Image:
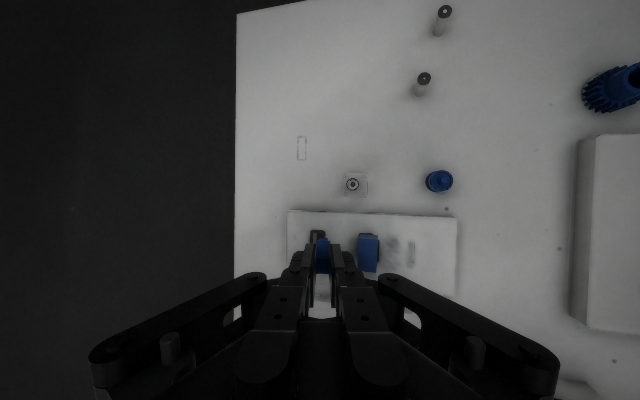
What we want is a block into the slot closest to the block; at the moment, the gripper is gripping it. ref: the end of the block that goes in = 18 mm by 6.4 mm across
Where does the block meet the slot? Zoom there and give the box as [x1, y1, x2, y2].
[250, 190, 350, 290]
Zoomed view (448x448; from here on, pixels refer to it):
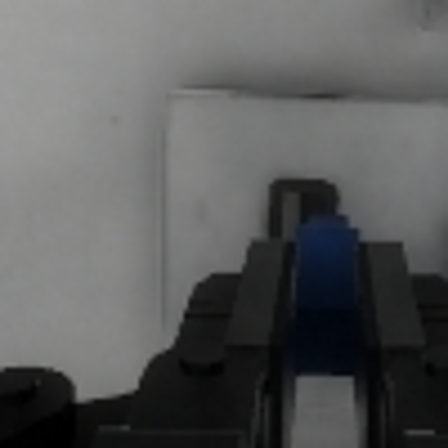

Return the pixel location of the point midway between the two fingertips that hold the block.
(325, 325)

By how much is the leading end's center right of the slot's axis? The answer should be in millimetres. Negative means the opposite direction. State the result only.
5

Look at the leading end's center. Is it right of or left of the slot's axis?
right

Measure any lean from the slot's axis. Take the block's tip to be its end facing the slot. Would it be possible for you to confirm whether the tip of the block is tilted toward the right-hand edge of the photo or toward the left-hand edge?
It is tilted toward the left-hand edge.

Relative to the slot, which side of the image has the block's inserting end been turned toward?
Left

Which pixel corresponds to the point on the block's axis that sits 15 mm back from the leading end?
(325, 306)

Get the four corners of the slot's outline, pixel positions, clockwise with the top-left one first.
(281, 190), (326, 193), (323, 312), (279, 308)

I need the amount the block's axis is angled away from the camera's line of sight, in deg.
21

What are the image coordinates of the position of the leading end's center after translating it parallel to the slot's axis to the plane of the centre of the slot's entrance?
(330, 264)

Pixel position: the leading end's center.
(325, 268)

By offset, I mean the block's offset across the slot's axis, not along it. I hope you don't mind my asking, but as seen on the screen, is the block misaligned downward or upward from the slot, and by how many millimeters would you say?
Downward, 2 mm

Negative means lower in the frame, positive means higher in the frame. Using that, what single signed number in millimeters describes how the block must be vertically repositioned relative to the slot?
+2 mm

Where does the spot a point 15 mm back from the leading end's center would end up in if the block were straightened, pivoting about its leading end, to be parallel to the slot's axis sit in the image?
(300, 291)

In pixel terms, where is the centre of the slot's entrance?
(302, 251)

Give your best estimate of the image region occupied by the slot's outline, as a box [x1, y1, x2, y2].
[279, 190, 326, 312]

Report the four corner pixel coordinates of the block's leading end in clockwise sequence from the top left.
(307, 213), (348, 215), (343, 322), (304, 321)

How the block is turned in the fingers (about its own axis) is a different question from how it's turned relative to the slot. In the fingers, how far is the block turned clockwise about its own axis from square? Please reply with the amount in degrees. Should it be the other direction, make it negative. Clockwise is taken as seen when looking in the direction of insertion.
2

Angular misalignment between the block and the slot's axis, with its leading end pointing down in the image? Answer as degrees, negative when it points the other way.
-8

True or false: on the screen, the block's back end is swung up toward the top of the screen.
False

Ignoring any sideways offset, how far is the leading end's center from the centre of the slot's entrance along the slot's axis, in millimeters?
3 mm

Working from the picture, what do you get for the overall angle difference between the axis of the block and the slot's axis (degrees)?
16
